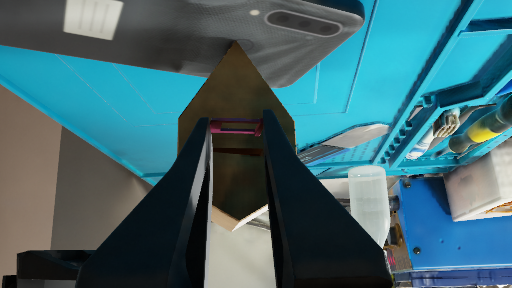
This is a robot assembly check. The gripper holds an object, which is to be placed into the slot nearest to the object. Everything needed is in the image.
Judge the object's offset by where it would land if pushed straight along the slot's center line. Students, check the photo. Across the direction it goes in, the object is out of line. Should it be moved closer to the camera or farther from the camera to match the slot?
Closer
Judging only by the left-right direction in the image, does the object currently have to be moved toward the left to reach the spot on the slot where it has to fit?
No
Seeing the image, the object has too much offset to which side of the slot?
The left
